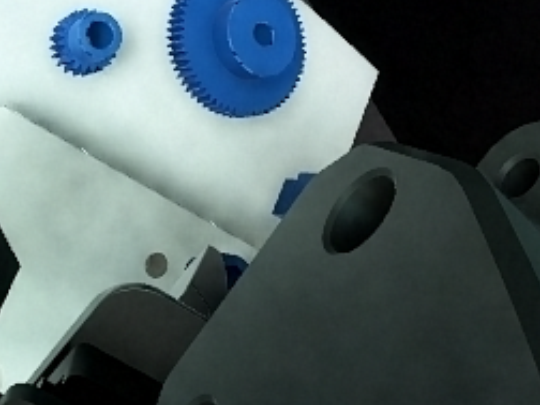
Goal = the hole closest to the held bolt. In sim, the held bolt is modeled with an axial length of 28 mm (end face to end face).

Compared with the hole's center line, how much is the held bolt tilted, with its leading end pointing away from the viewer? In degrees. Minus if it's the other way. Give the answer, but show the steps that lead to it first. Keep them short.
If it were straight, the held bolt would be seen about 33° from end-on
It's seen about 20° from end-on
Its back end leans 33 - 20 = 13° toward the viewer, so its leading end points away from the viewer
Answer: 13
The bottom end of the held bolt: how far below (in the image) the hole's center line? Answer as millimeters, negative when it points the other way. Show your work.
Leading end at (196, 269), hole at (156, 265)
Gap along the axis ≈ 25.4 mm
Pushed straight in, it lands at (158, 258)
Its miss has a component of 6.8 px toward the top of the picture
Scale that way ≈ 2.84 px/mm
Offset = 6.8 / 2.84 = 2.4 mm
Answer: -2.4
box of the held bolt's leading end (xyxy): [184, 257, 208, 282]
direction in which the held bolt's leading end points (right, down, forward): [-0.39, 0.00, 0.92]
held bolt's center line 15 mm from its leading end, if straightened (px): (223, 277)
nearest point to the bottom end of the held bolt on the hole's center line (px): (194, 276)
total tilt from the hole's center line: 13 deg
